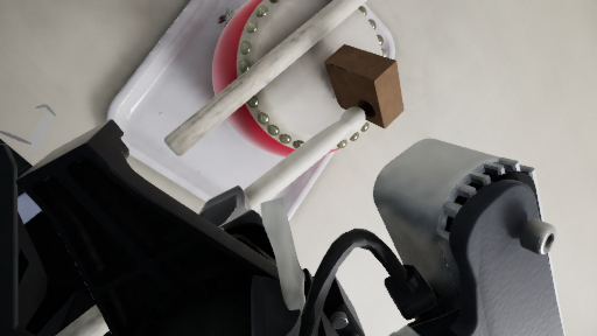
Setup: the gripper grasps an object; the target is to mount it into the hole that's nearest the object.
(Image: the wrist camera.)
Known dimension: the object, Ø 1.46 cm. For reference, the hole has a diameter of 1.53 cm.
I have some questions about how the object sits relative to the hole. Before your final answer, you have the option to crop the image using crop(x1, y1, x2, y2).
crop(300, 70, 420, 190)
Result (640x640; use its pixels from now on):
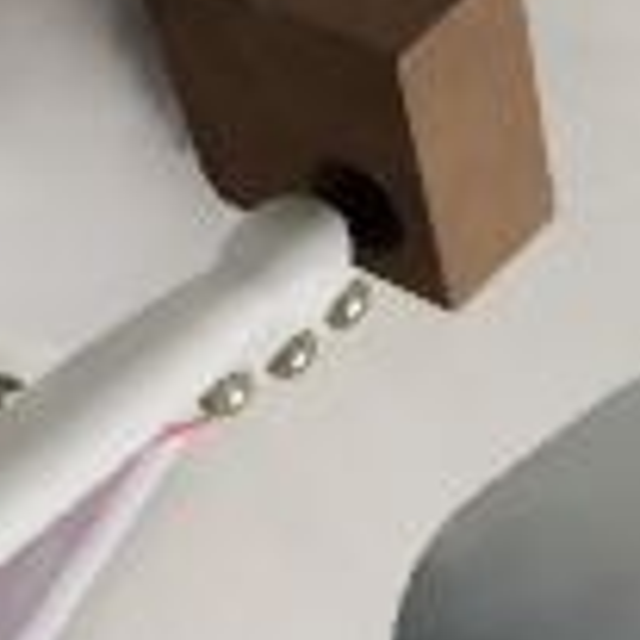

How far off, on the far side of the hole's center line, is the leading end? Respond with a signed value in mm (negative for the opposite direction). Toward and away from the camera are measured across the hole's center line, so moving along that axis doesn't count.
1.9

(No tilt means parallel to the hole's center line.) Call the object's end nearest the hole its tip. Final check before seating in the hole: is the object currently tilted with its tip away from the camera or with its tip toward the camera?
It is tilted with its tip 7° away from the camera.

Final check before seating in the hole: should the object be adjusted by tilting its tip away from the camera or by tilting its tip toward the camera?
It should be adjusted by tilting its tip 7° toward the camera.

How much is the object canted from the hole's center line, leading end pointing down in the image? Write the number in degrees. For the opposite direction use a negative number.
4

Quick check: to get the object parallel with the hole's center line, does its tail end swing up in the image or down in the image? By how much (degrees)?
Down, 4 degrees
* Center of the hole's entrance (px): [356, 206]
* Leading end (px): [334, 219]
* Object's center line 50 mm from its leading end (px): [46, 447]
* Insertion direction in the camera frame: [0.71, -0.67, 0.22]
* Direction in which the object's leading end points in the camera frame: [0.74, -0.59, 0.33]
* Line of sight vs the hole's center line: 63 degrees
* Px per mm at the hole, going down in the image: 8.0
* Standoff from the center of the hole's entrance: 2.5 mm
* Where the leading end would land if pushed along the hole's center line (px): [347, 207]
